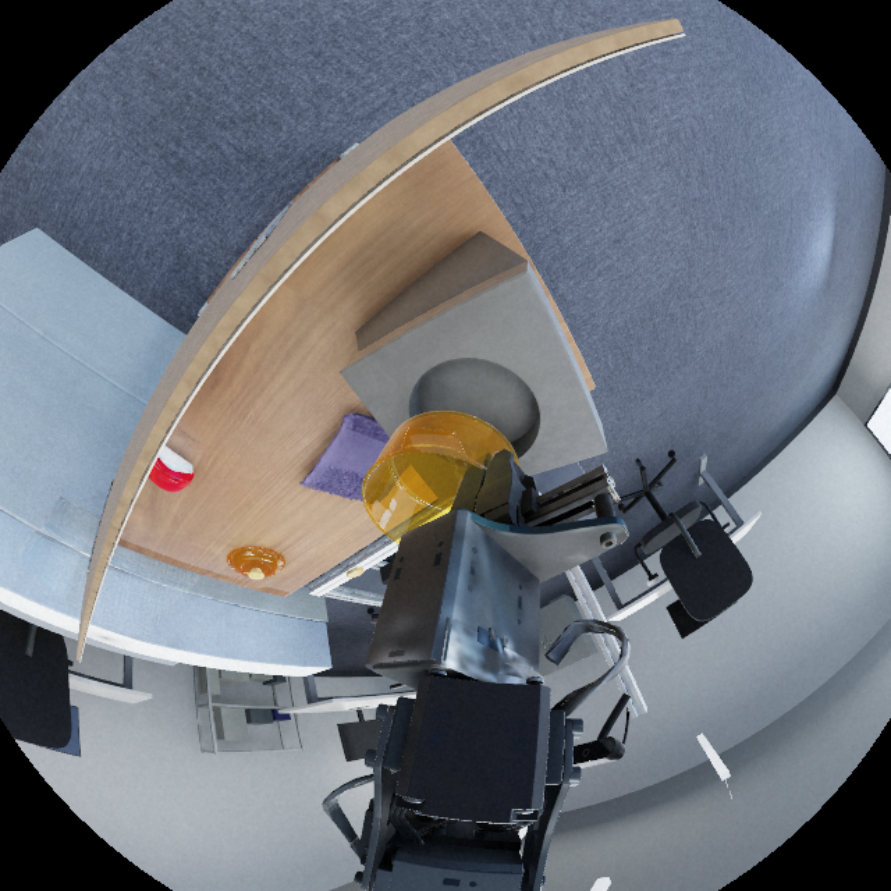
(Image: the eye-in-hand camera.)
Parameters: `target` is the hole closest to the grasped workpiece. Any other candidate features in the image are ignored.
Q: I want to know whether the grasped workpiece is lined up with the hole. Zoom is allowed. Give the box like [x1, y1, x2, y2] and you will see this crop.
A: [370, 340, 610, 580]
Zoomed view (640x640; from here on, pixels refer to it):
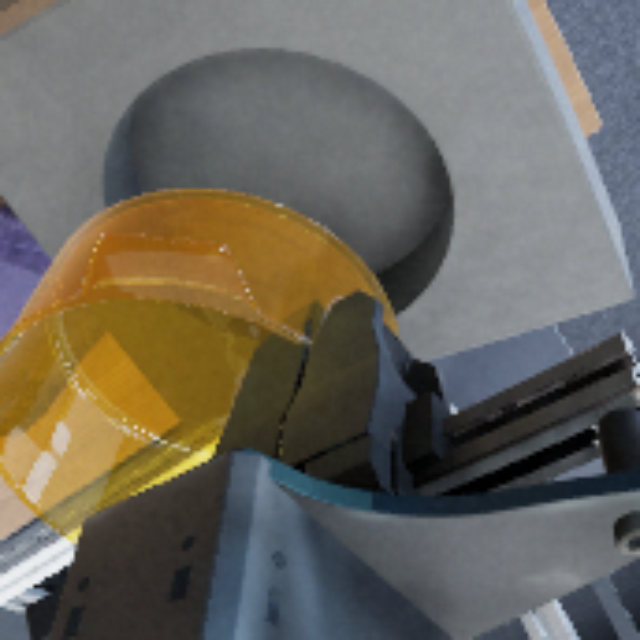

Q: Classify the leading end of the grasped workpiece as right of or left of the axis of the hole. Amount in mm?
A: 3.9 mm left

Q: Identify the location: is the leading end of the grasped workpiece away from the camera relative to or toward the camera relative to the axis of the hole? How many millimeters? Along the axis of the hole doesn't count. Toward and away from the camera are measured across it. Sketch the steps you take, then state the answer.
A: Leading end at (219, 337), hole at (274, 211)
Gap along the axis ≈ 26.8 mm
Pushed straight in, it lands at (241, 264)
Its miss has a component of 60.9 px away from the camera
Scale that way ≈ 3.32 px/mm
Offset = 60.9 / 3.32 = 18.3 mm
=> 18.3 mm away

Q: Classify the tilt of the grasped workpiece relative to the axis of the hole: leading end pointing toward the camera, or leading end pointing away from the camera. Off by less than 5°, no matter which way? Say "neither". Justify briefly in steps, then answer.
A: If it were straight, the grasped workpiece would be seen about 44° from end-on
It's seen about 42° from end-on
Its tail end leans 44 - 42 = 2° toward the camera, so its leading end points away from the camera
=> neither
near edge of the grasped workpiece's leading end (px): (260, 193)
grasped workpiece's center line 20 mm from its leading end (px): (200, 398)
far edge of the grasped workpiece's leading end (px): (187, 449)
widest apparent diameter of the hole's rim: 356 px
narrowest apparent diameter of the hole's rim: 289 px
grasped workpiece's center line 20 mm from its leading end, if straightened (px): (200, 400)
